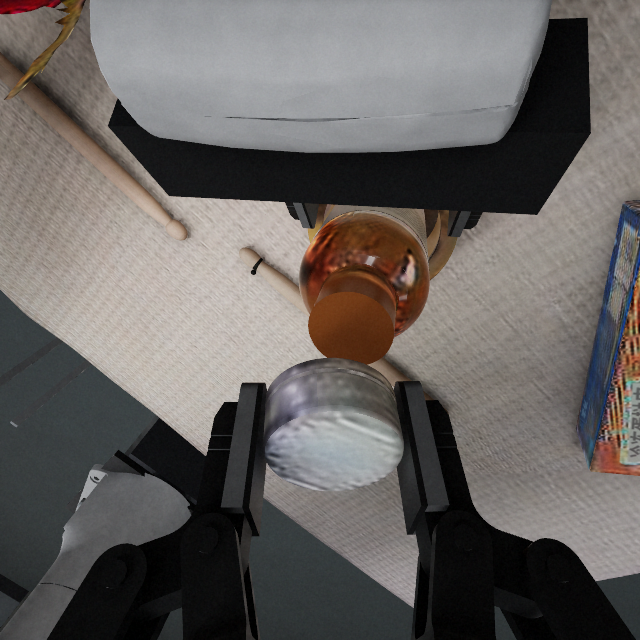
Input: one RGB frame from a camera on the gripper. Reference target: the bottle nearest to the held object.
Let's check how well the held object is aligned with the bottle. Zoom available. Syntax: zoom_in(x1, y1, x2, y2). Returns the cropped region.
zoom_in(230, 230, 470, 470)
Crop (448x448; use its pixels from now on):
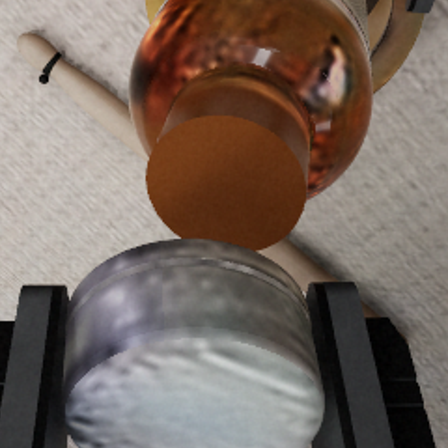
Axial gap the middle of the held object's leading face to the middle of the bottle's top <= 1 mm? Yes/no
no
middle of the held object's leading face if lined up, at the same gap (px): (185, 308)
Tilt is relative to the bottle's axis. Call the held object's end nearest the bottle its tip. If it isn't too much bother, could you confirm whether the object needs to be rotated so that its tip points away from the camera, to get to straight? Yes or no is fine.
Yes
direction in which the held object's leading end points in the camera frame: [-0.01, -0.62, 0.78]
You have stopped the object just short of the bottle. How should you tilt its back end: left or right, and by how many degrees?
Left, 15°
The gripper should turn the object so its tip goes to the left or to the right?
So the tip goes to the right.
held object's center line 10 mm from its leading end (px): (188, 373)
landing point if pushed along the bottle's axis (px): (224, 202)
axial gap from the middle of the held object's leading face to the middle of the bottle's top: 38.7 mm
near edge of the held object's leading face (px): (217, 239)
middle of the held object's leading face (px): (187, 324)
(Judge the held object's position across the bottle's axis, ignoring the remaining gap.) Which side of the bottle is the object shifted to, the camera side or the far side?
The far side, 3.3 mm.
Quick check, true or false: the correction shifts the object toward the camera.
True
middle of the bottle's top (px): (224, 188)
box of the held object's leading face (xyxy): [65, 237, 308, 396]
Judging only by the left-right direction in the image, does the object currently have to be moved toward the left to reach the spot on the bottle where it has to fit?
Yes
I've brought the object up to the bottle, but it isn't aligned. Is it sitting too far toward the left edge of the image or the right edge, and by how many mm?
The right edge, 1.0 mm
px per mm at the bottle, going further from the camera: 4.0
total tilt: 16°
